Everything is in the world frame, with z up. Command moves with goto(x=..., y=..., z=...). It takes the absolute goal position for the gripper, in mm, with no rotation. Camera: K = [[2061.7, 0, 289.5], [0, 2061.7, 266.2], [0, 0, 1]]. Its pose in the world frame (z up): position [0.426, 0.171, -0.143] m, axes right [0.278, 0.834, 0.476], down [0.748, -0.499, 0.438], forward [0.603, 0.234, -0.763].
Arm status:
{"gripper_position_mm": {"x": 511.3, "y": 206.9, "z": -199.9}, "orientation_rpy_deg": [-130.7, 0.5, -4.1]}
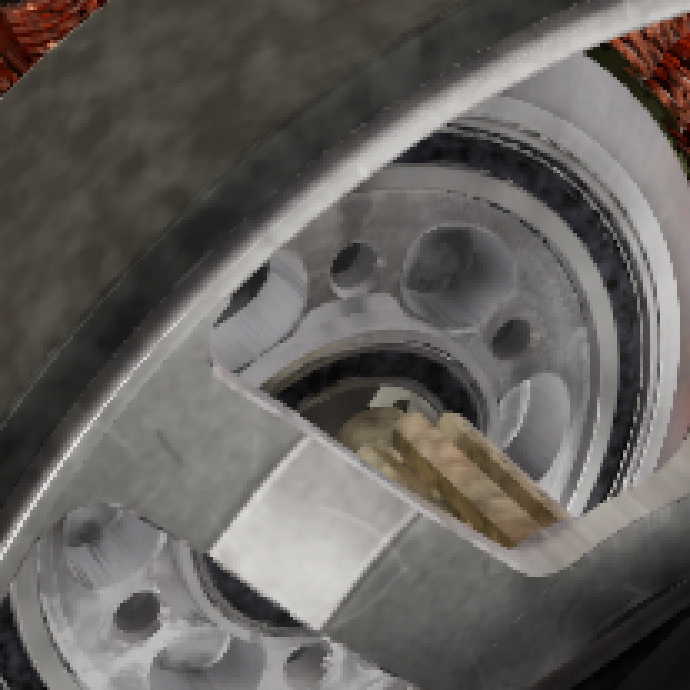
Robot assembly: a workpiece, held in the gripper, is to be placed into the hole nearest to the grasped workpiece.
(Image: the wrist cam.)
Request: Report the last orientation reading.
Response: [-130.7, 0.5, -4.1]
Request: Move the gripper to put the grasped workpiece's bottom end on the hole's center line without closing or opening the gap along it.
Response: goto(x=515.4, y=205.2, z=-199.9)
